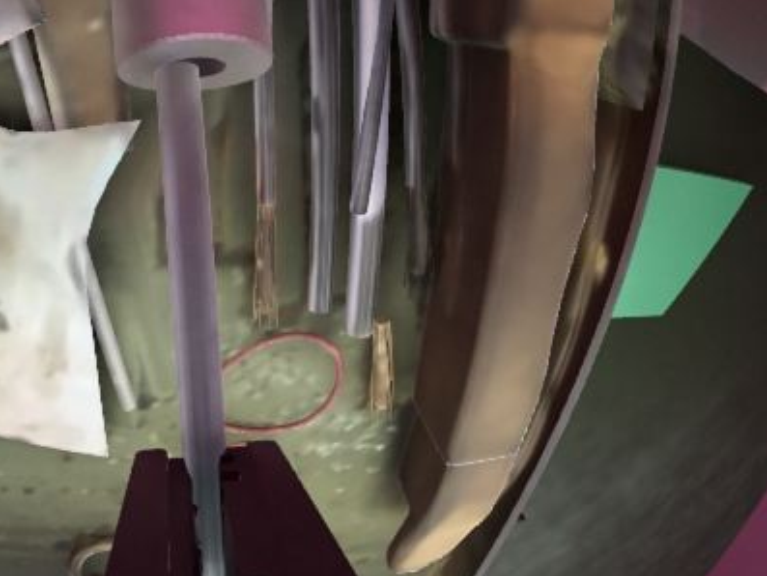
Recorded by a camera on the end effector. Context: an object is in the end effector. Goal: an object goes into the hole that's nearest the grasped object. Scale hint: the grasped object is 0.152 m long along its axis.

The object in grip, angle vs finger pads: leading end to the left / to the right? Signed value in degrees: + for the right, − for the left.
0

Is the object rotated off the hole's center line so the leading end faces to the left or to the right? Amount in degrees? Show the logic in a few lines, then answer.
Leading end at (176, 69)
50 mm back along its center line: (210, 501)
If it were straight, that would be at (209, 499)
The difference has a component of 1.2 px to the right
At about 8.36 px/mm, that's 1.2 / 8.36 = 0.1 mm
Its back end leans asin(0.1 / 50) = 0° that way
Final answer: 0°

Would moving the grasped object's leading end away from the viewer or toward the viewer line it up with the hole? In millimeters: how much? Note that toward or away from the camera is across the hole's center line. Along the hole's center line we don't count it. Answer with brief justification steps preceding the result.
Leading end at (176, 69), hole at (194, 68)
Gap along the axis ≈ 0.8 mm
Pushed straight in, it lands at (176, 63)
Its miss has a component of 6.3 px toward the viewer
Scale that way ≈ 2.93 px/mm
Offset = 6.3 / 2.93 = 2.2 mm
Final answer: away, 2.2 mm

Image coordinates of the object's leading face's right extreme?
(198, 67)

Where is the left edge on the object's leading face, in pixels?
(155, 71)

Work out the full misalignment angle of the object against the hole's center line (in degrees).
1°
